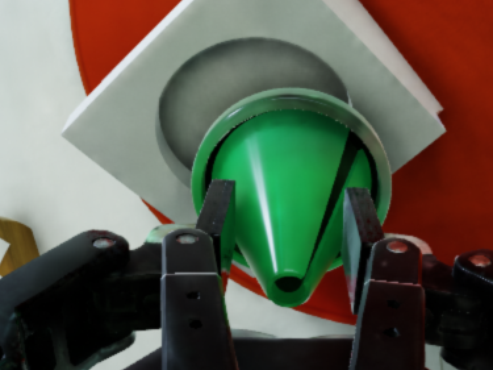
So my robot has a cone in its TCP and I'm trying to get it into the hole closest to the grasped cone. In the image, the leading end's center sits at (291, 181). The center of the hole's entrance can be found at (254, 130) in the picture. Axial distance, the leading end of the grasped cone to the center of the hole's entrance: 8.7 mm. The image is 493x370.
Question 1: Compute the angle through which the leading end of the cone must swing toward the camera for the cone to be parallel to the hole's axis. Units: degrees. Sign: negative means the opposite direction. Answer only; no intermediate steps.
12
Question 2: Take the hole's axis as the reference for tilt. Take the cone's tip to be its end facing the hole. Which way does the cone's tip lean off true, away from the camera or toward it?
Away
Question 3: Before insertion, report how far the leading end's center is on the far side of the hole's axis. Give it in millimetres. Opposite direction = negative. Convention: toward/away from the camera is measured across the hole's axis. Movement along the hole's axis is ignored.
17.6
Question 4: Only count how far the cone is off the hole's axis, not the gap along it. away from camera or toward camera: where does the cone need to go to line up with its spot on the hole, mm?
toward camera, 17.6 mm
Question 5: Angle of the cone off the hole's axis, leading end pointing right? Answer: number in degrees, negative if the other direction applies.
4
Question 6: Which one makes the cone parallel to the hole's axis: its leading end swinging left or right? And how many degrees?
left, 4°
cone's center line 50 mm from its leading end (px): (289, 252)
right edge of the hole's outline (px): (353, 120)
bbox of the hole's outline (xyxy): [154, 37, 353, 208]
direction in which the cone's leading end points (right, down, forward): [-0.01, -0.23, 0.97]
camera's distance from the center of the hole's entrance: 21.5 cm
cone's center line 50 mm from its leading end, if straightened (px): (305, 280)
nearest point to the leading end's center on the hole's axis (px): (255, 143)
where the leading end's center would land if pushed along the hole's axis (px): (289, 167)
